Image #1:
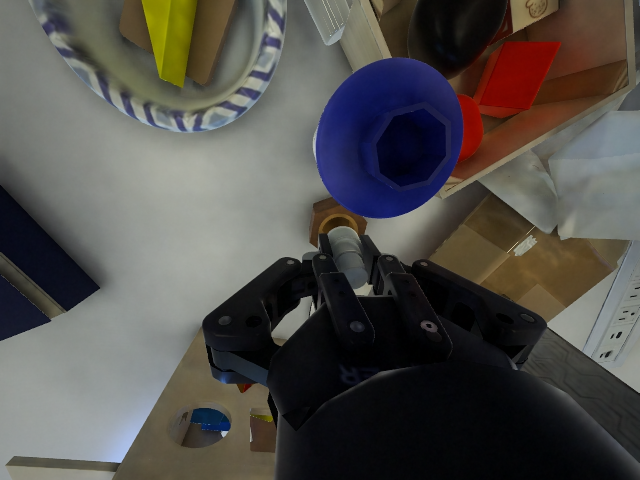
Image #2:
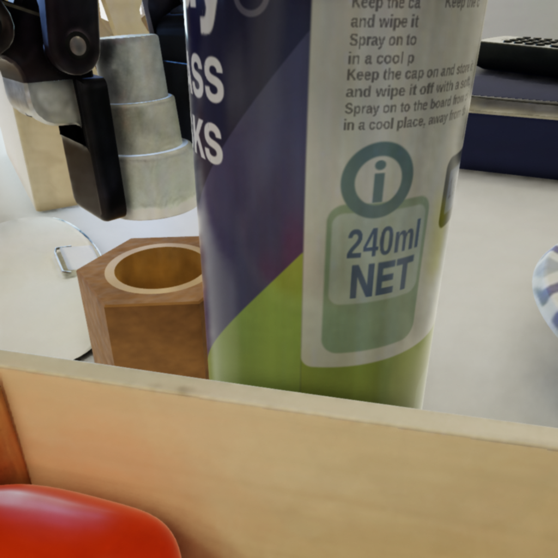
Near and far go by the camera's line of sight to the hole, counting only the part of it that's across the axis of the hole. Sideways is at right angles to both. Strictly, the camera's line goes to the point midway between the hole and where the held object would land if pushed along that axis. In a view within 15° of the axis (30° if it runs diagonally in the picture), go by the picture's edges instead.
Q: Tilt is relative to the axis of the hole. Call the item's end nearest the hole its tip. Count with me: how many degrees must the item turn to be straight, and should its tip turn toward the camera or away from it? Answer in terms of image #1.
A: 4 degrees, away from the camera.
